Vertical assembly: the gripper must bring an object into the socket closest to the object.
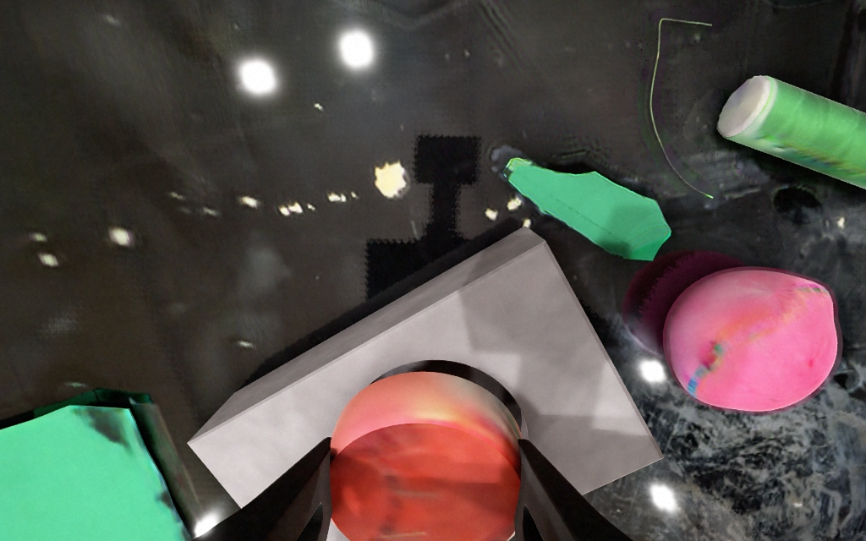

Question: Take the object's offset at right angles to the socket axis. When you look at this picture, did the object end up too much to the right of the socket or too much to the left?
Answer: left
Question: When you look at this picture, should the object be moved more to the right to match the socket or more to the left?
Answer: right
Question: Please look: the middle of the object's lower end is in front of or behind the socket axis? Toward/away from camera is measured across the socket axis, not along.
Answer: in front
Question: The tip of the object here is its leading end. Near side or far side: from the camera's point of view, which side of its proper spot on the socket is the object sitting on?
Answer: Near side
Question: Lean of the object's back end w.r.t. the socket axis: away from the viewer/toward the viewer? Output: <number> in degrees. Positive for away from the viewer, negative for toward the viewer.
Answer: +8.0
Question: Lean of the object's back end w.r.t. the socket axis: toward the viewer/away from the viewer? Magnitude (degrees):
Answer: 8.0° away
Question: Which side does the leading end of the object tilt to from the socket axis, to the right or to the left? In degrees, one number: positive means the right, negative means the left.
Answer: +0.9
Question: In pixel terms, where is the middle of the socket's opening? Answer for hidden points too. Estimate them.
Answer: (436, 443)
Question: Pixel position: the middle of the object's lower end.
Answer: (427, 445)
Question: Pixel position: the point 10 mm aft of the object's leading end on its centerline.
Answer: (425, 474)
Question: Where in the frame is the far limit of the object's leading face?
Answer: (424, 510)
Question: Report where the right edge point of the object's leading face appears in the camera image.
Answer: (519, 452)
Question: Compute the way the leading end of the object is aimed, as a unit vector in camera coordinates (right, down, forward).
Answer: [0.05, -0.37, 0.93]
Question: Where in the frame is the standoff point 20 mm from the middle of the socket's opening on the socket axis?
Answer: (434, 494)
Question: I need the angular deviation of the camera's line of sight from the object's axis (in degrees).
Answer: 44.7
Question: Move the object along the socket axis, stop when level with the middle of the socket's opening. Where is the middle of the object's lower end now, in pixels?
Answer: (428, 431)
